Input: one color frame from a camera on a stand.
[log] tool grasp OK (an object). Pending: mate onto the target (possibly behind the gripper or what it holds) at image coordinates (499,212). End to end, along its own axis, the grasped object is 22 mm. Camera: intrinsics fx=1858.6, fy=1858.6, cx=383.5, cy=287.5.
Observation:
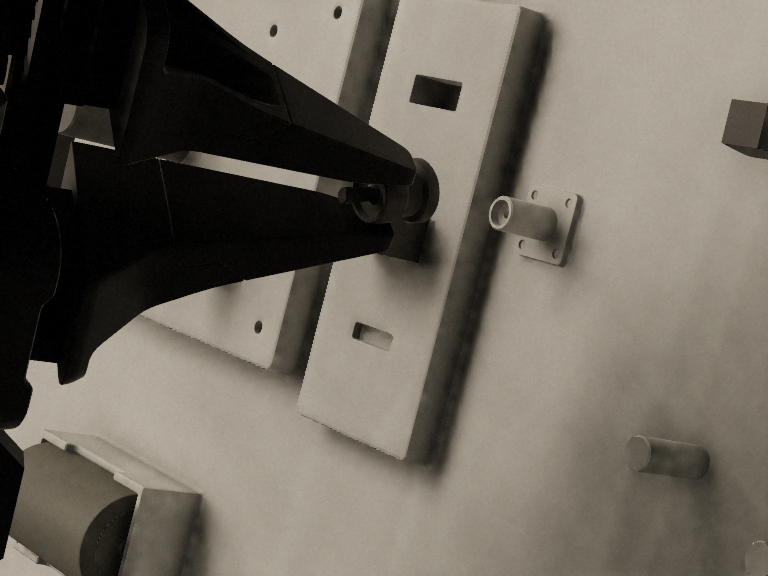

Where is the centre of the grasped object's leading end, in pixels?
[419, 190]

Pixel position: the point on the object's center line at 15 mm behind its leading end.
[367, 194]

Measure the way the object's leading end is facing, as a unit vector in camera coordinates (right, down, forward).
[0.78, -0.09, 0.61]

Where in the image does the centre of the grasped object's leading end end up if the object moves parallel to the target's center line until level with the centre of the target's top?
[502, 211]
